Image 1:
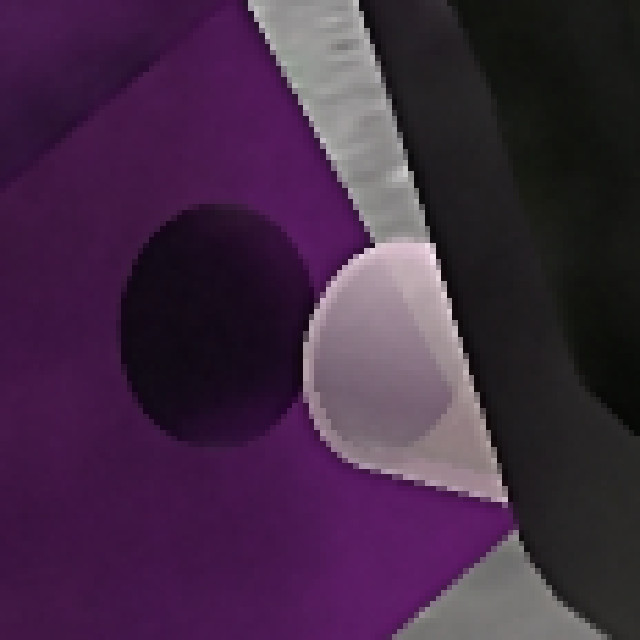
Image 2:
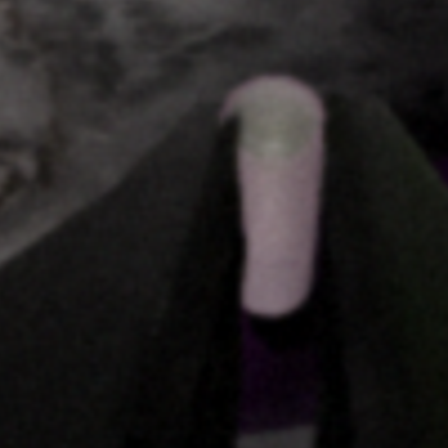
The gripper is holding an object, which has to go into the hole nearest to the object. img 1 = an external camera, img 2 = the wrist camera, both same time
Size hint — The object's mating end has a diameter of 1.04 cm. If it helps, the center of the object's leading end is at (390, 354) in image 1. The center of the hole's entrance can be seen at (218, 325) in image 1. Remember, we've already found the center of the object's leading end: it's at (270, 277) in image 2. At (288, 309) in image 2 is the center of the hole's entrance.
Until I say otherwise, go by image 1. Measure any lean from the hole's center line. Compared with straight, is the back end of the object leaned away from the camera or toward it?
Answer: Away from the camera

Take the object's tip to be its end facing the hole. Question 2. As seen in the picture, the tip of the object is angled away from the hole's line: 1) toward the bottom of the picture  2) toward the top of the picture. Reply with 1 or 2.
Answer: 2

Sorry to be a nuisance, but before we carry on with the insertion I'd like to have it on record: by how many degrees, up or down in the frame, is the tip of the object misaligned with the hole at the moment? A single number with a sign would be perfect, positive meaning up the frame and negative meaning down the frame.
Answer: +6°

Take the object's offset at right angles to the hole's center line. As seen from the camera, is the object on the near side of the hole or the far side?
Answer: far
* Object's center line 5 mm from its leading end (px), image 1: (464, 371)
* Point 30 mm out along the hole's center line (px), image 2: (295, 248)
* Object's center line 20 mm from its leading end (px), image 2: (271, 211)
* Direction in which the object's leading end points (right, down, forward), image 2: [0.08, 0.54, 0.84]
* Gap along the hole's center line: 8.5 mm
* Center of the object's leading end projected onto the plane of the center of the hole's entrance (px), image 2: (269, 293)
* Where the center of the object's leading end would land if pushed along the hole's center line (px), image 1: (275, 347)

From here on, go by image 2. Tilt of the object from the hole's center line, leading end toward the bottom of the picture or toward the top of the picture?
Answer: Down
